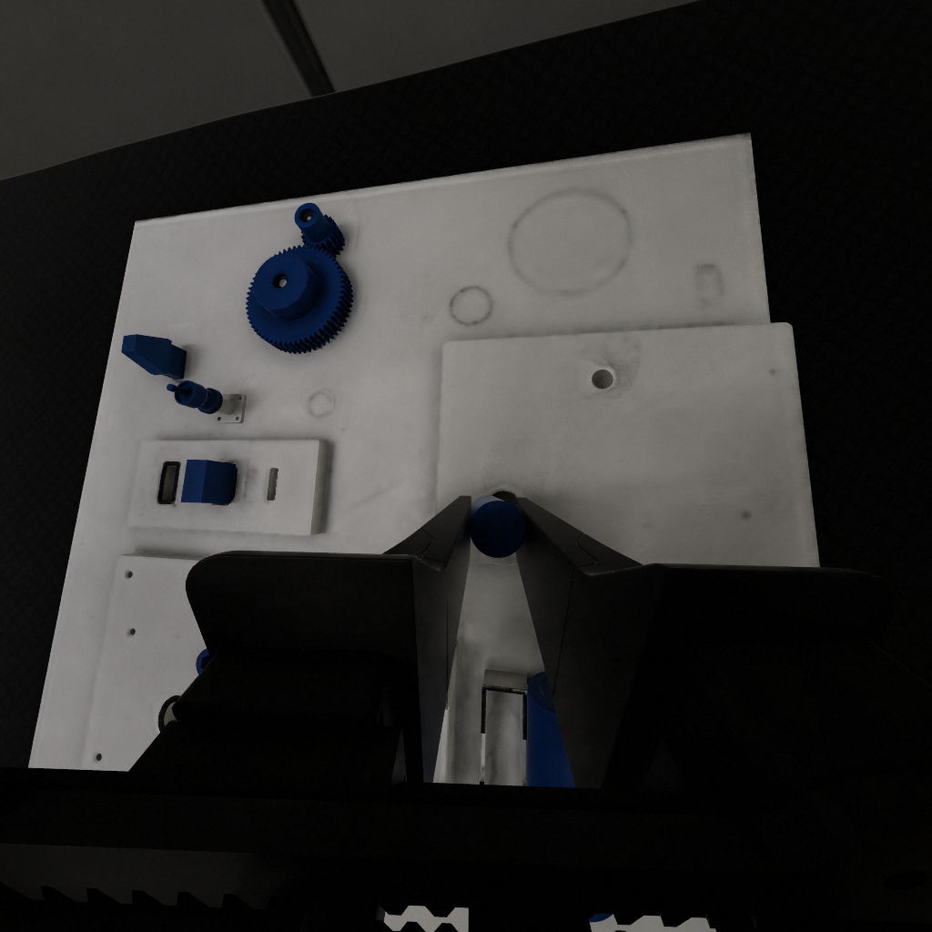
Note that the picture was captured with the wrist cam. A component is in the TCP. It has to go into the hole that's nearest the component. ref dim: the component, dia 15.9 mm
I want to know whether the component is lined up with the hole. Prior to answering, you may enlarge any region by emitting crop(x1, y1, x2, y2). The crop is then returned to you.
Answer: crop(420, 460, 540, 580)
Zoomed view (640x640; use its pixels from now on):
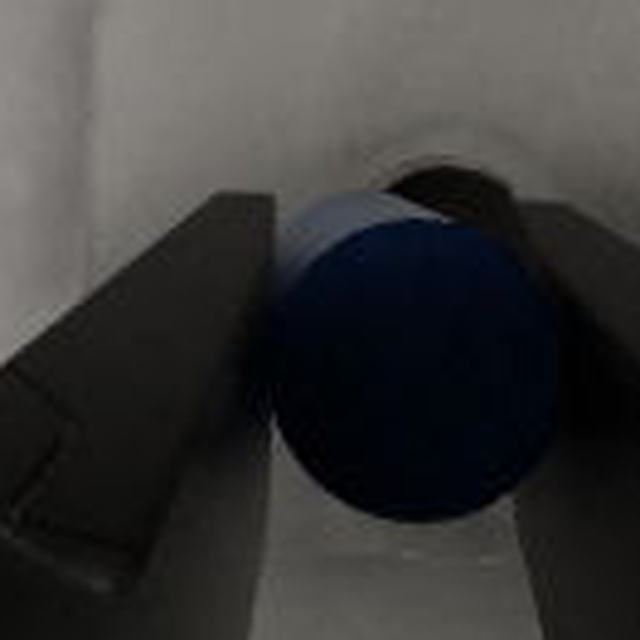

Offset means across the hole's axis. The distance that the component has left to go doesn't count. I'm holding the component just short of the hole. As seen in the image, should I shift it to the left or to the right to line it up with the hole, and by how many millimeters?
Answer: To the right, 6.3 mm

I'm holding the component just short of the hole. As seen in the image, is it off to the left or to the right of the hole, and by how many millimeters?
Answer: To the left, 6.3 mm

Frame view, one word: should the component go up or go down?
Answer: up

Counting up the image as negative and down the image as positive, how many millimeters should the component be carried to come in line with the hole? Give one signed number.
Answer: -2.2 mm

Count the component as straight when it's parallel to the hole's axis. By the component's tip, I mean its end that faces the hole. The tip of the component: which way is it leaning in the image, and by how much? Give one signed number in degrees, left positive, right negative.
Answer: 8°

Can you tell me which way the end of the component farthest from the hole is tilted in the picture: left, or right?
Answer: Right

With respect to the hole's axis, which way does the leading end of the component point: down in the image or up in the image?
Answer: up

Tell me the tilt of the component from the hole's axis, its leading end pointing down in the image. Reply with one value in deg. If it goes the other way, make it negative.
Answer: -4

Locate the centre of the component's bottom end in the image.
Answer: [363, 287]

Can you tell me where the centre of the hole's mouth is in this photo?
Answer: [441, 260]

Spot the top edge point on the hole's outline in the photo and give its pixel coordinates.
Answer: [439, 156]

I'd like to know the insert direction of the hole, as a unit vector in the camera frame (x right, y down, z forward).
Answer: [0.16, 0.13, 0.98]

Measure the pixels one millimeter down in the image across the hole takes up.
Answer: 12.1

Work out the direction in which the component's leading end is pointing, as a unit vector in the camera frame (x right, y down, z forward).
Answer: [0.01, 0.06, 1.00]

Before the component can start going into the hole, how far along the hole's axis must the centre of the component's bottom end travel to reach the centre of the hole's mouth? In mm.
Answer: Unclear from nearly end-on: about 0 to 12 mm. A side view would help.

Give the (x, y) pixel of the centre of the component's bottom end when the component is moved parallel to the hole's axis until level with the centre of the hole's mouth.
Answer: [366, 286]
